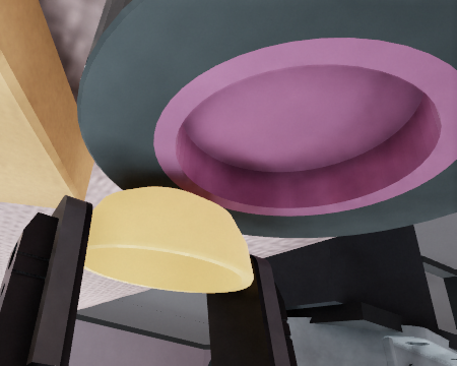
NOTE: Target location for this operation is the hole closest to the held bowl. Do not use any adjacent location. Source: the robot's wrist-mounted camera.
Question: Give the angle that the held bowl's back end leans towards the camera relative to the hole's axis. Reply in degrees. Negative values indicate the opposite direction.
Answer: -3.2
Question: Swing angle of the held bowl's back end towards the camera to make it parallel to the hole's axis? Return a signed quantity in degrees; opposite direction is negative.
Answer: 3.2
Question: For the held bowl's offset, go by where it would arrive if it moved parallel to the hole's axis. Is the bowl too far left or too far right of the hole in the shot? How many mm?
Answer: Left, 29.8 mm
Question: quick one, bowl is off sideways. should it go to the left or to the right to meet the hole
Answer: to the right
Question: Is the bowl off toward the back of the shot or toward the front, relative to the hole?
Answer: Toward the back
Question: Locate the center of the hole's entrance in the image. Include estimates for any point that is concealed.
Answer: [290, 155]
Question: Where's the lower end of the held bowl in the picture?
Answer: [166, 206]
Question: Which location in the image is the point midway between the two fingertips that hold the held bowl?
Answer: [158, 256]
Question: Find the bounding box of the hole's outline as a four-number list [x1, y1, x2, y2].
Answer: [175, 64, 440, 208]
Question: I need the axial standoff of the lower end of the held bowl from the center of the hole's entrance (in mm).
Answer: 2.2 mm
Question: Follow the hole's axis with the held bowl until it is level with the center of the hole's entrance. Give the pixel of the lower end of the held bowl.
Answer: [167, 199]
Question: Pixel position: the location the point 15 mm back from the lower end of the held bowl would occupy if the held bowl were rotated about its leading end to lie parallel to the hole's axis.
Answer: [159, 254]
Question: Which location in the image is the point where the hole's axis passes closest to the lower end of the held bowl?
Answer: [290, 163]
